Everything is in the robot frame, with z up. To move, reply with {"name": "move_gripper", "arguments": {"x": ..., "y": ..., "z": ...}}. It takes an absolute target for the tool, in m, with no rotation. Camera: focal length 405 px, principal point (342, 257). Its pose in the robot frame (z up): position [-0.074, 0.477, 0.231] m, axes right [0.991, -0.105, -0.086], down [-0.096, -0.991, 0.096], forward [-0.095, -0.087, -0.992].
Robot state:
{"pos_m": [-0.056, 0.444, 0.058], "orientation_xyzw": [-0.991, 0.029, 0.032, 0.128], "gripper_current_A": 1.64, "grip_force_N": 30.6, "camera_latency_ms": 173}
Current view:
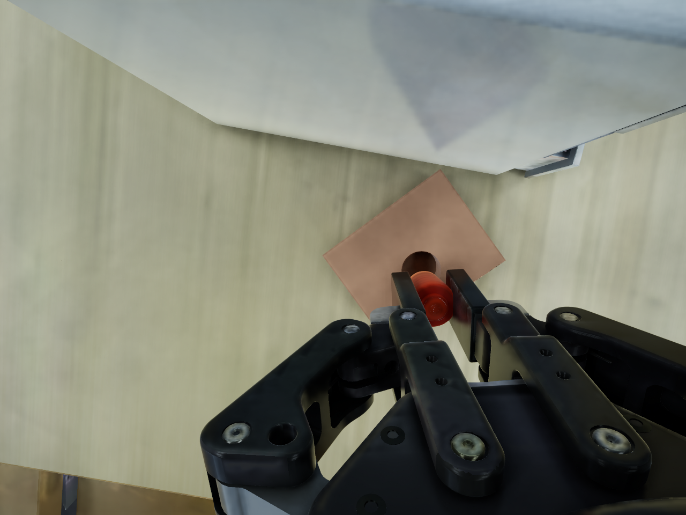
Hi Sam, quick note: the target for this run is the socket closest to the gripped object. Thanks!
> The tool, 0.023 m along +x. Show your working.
Now at [-0.056, 0.444, 0.058]
Move by [0.023, 0.000, 0.000]
x: -0.056 + 0.023 = -0.033
y: 0.444 + 0.000 = 0.444
z: 0.058 + 0.000 = 0.058
So: {"name": "move_gripper", "arguments": {"x": -0.033, "y": 0.444, "z": 0.058}}
